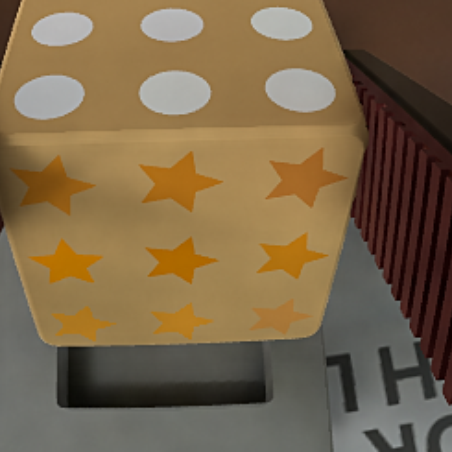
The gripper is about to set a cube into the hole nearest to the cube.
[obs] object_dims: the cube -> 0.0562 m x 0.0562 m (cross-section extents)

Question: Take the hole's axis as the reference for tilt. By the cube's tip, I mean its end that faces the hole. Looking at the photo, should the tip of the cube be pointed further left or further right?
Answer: It should be pointed further right.
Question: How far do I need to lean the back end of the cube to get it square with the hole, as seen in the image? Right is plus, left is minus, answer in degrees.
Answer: -2°
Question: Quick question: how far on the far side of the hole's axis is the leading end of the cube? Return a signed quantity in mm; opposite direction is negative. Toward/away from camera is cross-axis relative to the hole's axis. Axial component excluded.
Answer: 4.8
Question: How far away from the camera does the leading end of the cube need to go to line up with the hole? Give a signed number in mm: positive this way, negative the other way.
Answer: -4.8
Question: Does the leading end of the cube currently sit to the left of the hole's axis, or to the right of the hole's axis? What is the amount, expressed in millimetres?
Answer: right, 4.8 mm
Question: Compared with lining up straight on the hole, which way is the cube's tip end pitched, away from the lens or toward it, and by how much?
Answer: Toward the lens, 19°
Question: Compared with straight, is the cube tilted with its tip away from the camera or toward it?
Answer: It's tilted with its tip toward the camera.
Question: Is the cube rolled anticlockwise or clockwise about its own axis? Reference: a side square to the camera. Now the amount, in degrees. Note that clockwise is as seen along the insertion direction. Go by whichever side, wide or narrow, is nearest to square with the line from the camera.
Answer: anticlockwise, 1°
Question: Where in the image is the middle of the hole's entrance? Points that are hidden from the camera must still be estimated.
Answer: x=162, y=302
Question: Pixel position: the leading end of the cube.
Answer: x=176, y=239
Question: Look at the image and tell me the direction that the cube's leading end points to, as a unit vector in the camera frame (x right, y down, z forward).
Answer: [0.00, 0.71, 0.70]
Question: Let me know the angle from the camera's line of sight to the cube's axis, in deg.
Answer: 40°
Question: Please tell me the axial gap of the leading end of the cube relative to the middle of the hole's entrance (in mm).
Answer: 35.1 mm
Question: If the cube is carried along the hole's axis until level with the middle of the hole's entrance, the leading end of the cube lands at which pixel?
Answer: x=178, y=284
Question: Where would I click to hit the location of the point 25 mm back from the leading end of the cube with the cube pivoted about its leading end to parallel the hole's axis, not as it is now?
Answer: x=174, y=193
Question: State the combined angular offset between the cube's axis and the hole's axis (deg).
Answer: 19°
